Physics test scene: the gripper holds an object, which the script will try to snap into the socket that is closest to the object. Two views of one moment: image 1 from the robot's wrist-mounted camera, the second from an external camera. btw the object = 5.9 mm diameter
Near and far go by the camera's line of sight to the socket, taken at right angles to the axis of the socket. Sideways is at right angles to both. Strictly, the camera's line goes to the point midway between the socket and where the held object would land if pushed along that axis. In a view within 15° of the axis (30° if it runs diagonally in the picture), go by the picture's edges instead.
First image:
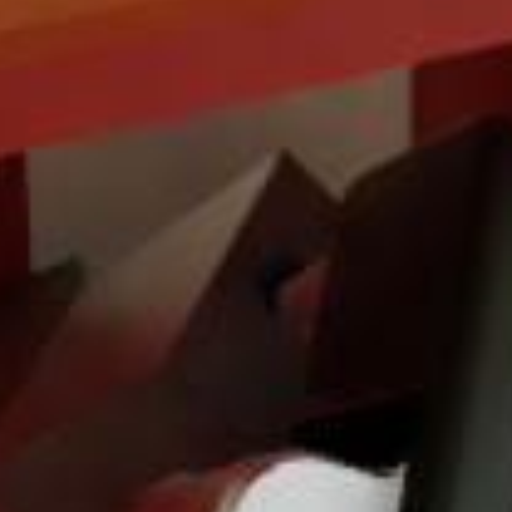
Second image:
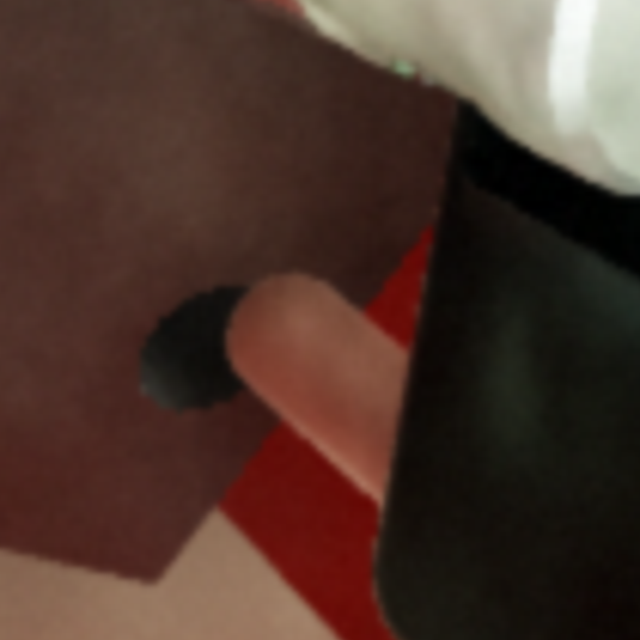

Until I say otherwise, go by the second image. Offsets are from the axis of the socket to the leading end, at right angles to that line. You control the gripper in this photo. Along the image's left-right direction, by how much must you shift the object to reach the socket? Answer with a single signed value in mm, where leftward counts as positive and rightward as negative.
+3.0 mm
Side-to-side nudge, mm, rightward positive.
-3.0 mm
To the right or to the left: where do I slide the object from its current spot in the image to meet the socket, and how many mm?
To the left, 3.0 mm
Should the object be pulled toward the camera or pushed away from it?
pushed
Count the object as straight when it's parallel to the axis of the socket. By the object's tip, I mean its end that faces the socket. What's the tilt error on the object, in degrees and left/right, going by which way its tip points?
11° left
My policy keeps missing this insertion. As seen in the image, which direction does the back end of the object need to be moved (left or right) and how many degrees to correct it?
Left, 11 degrees
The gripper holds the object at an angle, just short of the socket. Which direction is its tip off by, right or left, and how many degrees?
Left, 11 degrees
